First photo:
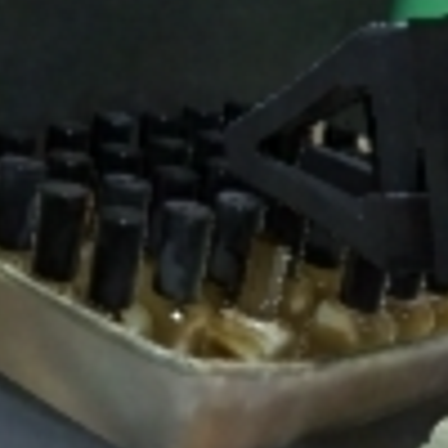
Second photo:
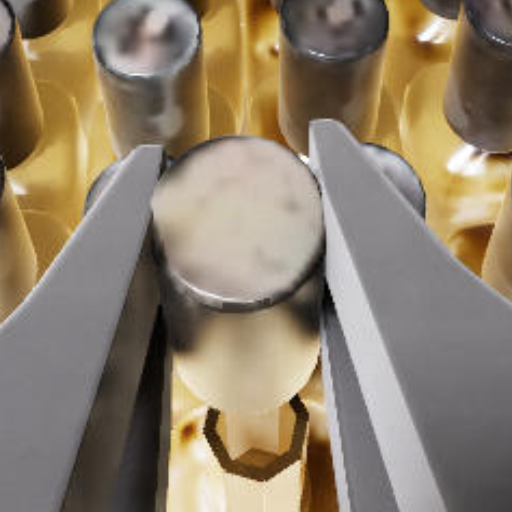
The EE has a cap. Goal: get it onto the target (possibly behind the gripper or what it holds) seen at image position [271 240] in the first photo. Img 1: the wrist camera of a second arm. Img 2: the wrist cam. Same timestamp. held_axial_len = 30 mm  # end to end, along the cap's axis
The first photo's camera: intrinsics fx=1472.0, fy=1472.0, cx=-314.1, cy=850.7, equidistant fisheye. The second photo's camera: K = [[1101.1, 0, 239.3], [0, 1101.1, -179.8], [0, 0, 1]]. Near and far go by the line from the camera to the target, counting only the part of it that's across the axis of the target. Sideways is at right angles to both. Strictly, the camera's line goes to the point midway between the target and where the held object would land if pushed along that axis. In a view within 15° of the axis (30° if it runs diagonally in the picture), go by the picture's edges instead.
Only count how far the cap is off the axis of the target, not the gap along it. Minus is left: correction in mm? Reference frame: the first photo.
4.0 mm

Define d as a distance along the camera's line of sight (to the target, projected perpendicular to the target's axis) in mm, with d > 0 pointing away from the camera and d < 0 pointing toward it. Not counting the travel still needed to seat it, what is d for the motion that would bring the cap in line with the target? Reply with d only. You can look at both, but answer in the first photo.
-1.8

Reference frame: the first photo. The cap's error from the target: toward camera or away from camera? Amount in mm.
Away from camera, 1.8 mm.

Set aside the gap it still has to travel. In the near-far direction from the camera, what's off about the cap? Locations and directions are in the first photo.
It's too far from the camera.
